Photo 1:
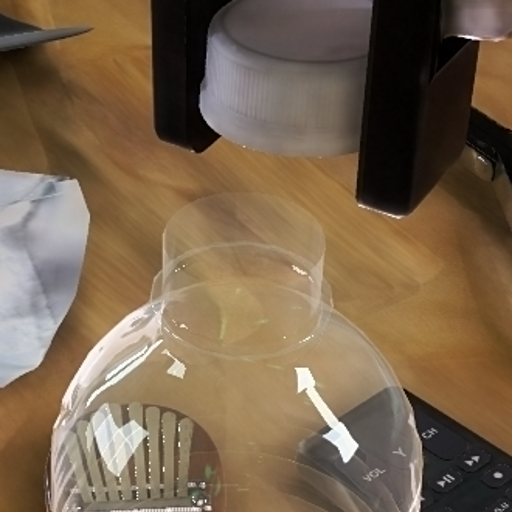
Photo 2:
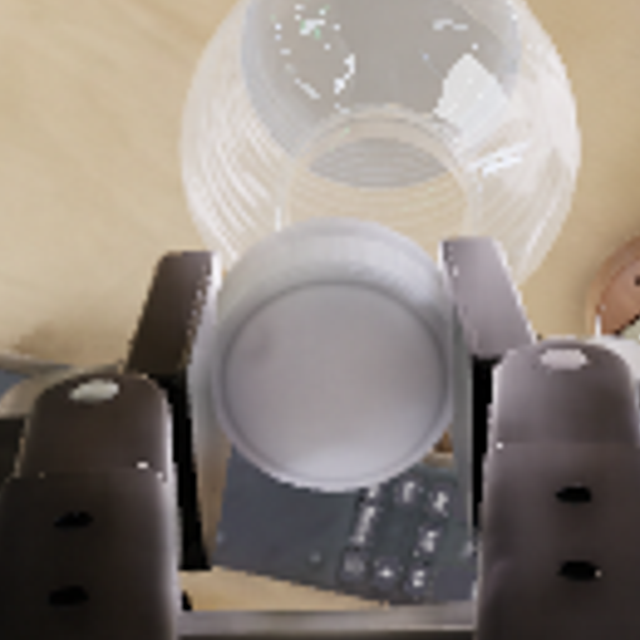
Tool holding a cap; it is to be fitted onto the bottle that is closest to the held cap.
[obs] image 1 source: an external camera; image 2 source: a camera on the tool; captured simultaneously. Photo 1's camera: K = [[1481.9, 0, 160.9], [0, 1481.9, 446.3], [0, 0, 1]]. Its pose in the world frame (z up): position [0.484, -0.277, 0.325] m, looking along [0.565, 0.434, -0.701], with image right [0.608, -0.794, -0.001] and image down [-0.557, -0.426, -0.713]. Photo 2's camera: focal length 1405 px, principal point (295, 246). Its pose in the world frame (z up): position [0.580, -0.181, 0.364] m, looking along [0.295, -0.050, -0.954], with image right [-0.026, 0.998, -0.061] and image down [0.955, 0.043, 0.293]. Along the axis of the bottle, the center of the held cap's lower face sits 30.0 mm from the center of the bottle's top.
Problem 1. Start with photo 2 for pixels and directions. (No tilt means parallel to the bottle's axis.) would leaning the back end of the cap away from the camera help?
no
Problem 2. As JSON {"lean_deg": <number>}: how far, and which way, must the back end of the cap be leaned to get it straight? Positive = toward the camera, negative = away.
{"lean_deg": 4}
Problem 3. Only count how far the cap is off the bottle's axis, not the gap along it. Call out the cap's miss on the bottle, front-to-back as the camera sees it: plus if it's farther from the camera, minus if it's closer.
+6.6 mm
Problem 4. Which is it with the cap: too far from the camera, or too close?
Too far from the camera, 6.6 mm.
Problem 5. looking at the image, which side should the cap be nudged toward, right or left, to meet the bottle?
right
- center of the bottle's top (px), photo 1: (241, 291)
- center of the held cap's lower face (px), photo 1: (302, 107)
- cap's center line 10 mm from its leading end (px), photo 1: (307, 38)
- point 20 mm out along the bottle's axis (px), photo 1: (246, 179)
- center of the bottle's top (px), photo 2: (377, 209)
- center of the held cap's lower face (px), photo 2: (334, 334)
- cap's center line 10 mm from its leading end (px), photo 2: (335, 374)
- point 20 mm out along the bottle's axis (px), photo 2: (376, 254)
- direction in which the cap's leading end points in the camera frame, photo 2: [0.02, -0.36, 0.93]
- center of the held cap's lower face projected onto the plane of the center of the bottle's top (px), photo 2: (342, 254)
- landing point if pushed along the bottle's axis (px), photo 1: (289, 281)
